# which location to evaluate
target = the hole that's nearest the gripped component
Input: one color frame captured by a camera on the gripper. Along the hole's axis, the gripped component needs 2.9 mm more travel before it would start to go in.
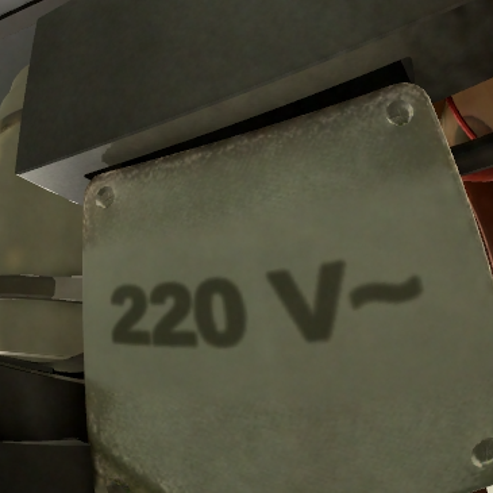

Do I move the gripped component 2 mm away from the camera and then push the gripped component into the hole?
Not yet. Twist the gripped component 3° counterclockwise, as seen from its back end. Then make that move, and push it straight in.
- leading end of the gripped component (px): (248, 146)
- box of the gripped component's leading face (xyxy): [87, 75, 412, 194]
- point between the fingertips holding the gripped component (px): (281, 434)
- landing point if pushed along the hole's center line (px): (246, 135)
